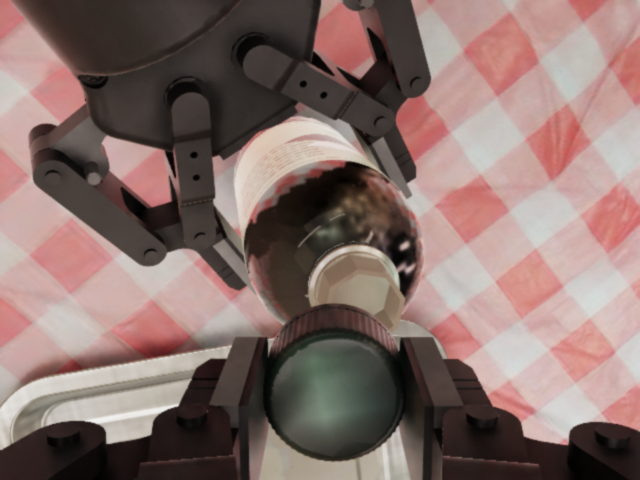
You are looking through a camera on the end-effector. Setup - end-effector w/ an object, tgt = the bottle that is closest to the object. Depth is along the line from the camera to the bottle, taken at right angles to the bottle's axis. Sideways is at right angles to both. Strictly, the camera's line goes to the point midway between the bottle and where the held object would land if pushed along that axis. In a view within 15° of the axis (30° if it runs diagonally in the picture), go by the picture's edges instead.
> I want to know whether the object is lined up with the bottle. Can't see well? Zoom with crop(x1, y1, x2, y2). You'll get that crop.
crop(140, 80, 520, 460)
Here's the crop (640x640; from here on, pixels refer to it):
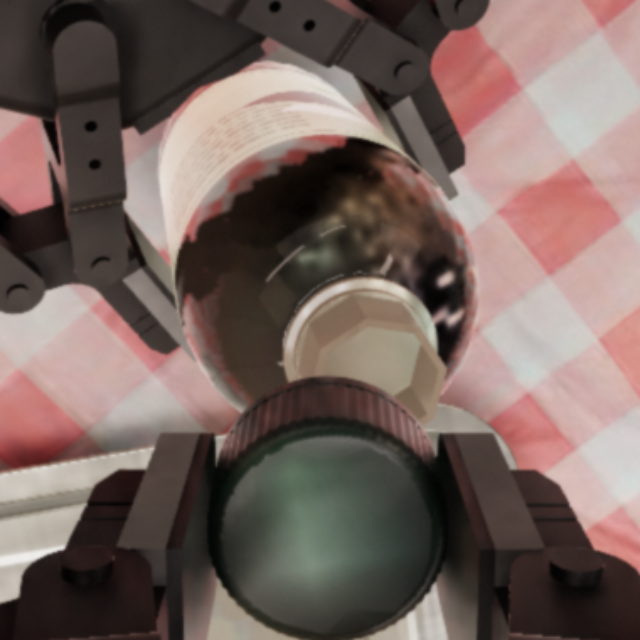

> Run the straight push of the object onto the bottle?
Not yet. Tilt the object's tail end 7° right and 8° away from the camera, pivoting on its leading end. Move the object 13.0 mm right and 11.9 mm away from the camera. Then slide it straight on.
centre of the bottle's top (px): (378, 384)
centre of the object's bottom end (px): (326, 481)
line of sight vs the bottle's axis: 26°
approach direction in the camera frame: [-0.15, -0.29, 0.94]
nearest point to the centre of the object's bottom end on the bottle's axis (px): (446, 512)
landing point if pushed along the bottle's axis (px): (282, 357)
